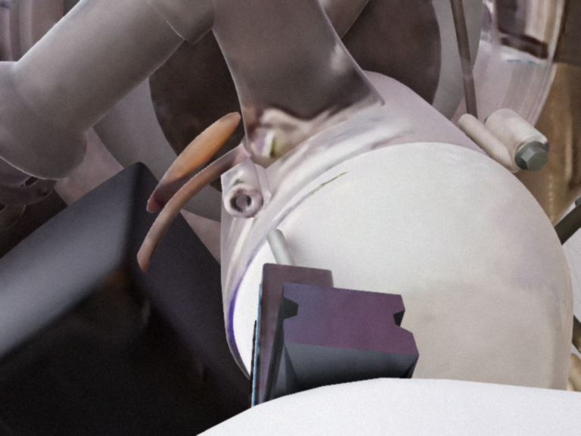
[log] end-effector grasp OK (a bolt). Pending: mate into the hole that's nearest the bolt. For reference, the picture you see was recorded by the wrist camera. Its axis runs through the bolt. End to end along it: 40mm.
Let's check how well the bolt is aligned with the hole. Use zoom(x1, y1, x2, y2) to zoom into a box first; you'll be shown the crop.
zoom(210, 170, 320, 280)
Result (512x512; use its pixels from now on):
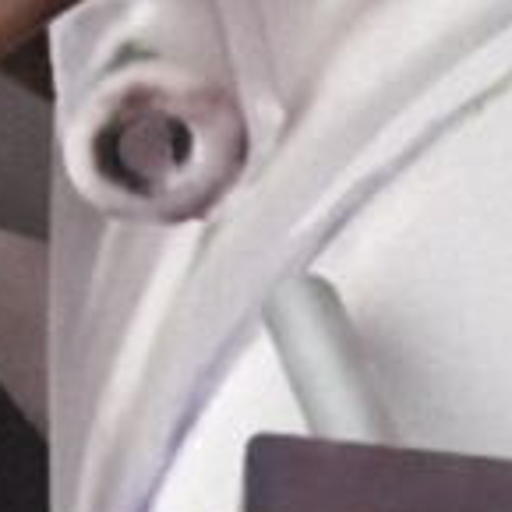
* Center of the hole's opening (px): (157, 152)
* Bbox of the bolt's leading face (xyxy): [259, 268, 337, 336]
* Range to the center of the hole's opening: 20.6 cm
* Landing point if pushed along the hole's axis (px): (264, 146)
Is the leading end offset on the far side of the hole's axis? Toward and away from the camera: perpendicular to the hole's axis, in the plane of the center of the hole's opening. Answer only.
Yes
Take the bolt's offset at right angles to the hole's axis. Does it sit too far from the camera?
Yes.
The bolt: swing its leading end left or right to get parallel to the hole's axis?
Right
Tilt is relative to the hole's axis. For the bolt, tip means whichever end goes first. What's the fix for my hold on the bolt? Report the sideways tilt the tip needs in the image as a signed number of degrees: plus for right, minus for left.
6.8°
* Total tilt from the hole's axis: 6.8 deg
